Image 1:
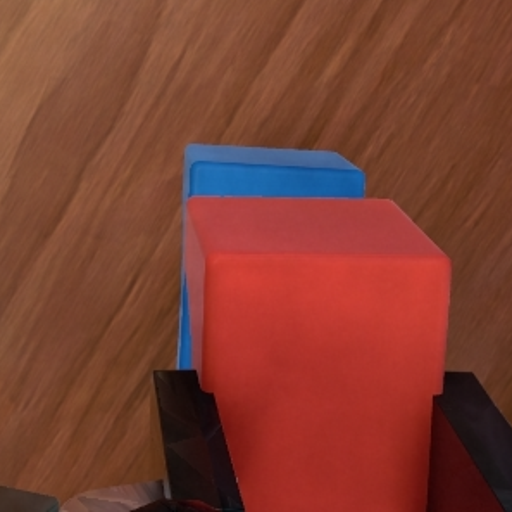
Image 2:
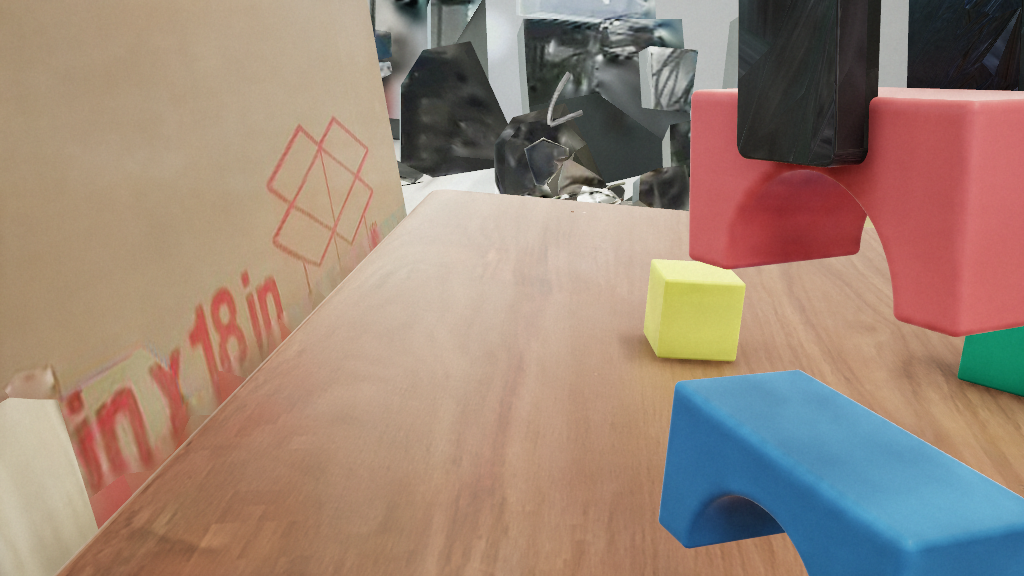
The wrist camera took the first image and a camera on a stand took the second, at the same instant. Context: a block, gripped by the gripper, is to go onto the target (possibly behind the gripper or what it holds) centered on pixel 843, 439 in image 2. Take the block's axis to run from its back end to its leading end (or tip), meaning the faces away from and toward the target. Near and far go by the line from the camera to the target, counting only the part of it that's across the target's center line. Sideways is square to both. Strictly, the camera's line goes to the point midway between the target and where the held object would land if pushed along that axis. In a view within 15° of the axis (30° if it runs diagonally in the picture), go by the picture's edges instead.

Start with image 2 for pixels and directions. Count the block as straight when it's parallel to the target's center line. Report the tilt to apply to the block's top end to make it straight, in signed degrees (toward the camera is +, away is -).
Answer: +2°
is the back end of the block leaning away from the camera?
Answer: yes
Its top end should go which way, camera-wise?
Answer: Toward the camera.
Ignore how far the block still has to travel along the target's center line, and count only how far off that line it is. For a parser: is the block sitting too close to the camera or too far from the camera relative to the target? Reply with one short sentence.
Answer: It is too far from the camera.
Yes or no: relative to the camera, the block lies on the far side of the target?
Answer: Yes
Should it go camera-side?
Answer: Yes.
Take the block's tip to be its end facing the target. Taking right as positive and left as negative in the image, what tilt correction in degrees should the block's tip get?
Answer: -6°
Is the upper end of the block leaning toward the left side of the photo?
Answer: Yes
